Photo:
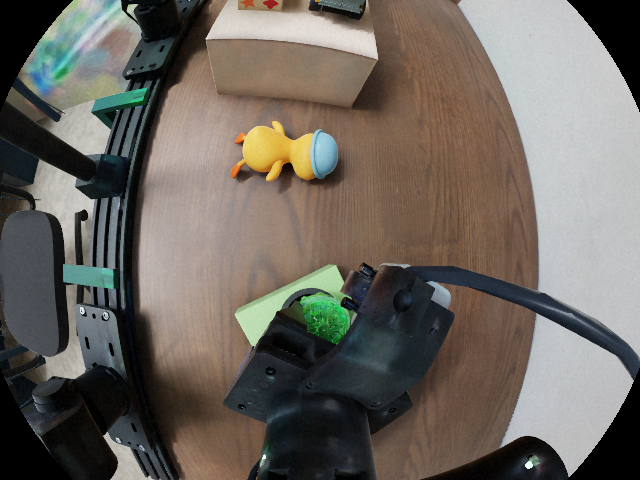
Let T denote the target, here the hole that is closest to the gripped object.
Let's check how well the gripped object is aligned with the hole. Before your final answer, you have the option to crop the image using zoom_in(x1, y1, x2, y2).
zoom_in(260, 250, 360, 350)
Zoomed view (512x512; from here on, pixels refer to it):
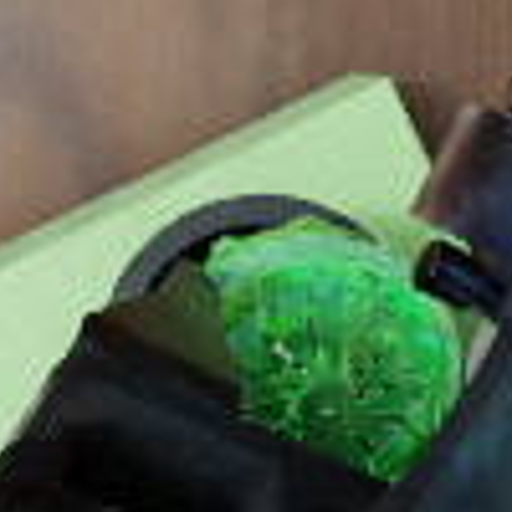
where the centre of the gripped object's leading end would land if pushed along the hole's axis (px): (279, 324)
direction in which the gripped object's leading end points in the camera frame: [-0.16, 0.00, 0.99]
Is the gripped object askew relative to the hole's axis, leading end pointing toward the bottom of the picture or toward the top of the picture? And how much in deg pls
5° up
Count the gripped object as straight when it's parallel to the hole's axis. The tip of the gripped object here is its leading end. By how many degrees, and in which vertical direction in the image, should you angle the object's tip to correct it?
5° down
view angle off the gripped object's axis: 20°
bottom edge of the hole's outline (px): (261, 475)
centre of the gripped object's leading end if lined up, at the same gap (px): (276, 373)
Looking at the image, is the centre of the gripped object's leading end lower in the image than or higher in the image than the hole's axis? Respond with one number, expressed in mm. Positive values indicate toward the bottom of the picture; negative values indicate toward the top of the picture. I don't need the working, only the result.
-6
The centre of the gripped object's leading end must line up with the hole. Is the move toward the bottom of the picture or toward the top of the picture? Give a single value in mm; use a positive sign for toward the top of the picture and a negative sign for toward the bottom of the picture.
-6
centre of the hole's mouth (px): (261, 352)
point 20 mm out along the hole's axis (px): (280, 379)
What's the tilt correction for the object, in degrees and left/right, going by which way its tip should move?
3° left
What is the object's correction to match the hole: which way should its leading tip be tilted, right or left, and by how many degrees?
Left, 3 degrees
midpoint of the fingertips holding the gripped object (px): (304, 352)
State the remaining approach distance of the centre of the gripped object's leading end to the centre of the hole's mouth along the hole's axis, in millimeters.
Can't tell exactly from this far: probably 11 to 37 mm. A closer look would settle it.
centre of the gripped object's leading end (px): (296, 343)
